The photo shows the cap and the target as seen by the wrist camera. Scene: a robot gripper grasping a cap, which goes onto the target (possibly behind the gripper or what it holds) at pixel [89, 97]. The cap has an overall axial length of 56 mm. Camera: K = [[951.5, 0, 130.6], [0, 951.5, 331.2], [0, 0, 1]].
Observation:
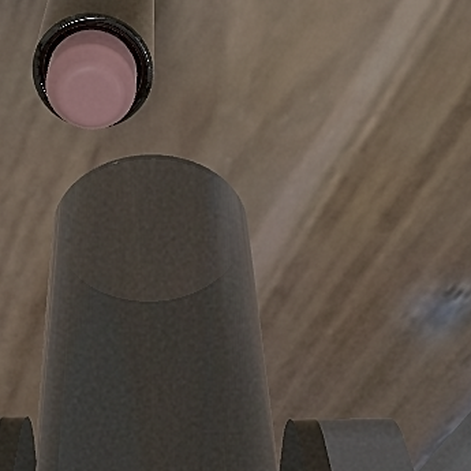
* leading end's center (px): (150, 234)
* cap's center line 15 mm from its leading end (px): (152, 350)
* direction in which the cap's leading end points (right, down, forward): [0.00, -0.73, 0.69]
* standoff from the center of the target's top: 34.8 mm
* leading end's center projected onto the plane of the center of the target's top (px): (152, 80)
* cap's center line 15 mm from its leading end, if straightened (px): (148, 333)
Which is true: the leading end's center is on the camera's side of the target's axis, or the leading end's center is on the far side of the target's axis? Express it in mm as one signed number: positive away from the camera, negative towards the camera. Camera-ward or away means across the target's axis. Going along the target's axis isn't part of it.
-3.0
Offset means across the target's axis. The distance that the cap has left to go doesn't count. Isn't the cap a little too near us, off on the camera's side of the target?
Yes
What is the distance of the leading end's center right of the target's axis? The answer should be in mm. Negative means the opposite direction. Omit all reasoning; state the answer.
7.6
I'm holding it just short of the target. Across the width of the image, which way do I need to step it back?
To the left.
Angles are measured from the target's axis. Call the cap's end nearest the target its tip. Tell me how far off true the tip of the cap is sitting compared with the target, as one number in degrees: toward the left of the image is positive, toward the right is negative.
2°
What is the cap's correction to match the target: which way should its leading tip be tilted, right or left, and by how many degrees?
Right, 2 degrees
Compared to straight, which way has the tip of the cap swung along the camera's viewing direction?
Toward the camera
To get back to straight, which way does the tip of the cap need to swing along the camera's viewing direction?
Away from the camera
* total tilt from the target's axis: 8°
